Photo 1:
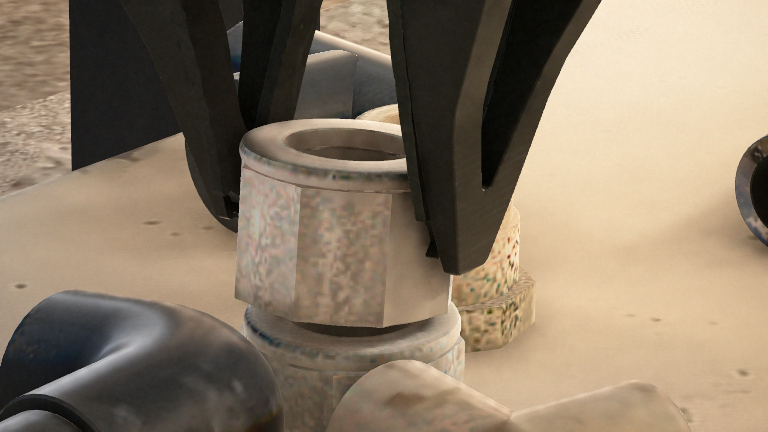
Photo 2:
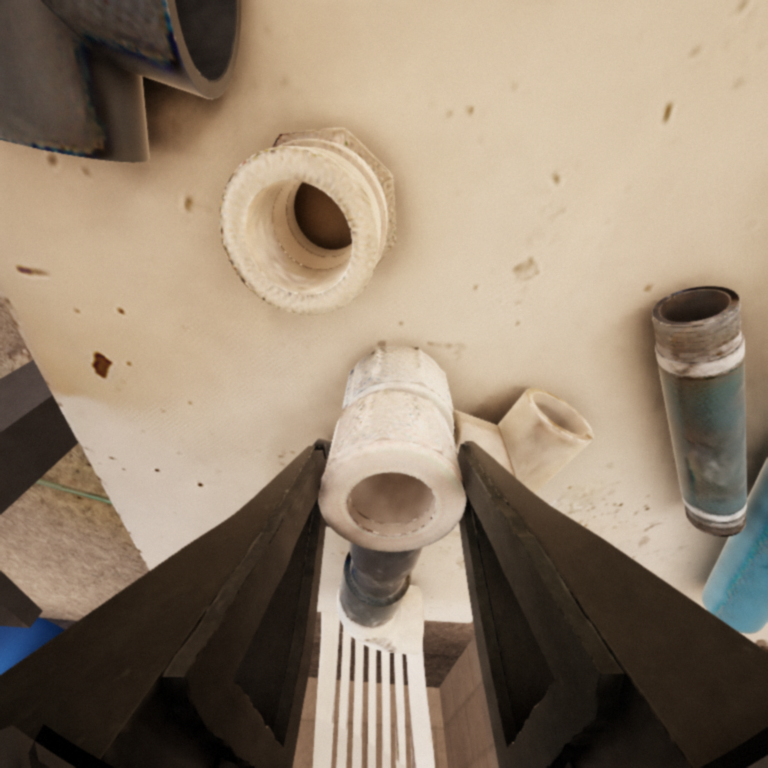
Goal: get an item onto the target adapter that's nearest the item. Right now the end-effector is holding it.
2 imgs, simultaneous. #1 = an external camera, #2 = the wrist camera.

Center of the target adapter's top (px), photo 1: (352, 311)
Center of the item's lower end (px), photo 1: (342, 294)
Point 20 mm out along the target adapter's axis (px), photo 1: (353, 203)
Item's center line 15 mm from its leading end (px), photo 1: (348, 211)
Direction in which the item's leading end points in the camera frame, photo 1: [-0.07, 0.96, 0.26]
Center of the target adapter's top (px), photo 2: (397, 433)
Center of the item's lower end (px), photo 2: (392, 440)
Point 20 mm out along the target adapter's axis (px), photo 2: (397, 481)
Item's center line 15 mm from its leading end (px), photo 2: (391, 473)
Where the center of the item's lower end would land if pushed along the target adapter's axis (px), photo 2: (392, 434)
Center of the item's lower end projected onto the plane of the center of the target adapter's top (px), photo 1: (342, 310)

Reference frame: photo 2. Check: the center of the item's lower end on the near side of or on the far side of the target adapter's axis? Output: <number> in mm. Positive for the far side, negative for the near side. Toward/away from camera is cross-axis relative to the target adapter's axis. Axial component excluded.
0.4

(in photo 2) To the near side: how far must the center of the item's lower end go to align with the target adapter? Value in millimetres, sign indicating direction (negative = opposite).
0.4

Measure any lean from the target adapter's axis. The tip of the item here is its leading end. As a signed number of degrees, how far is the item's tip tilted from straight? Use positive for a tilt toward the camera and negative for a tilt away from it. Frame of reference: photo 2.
-6°

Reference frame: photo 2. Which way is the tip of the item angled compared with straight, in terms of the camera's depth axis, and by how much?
Away from the camera, 6°

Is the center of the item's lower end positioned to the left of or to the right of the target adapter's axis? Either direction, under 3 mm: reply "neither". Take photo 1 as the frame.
neither
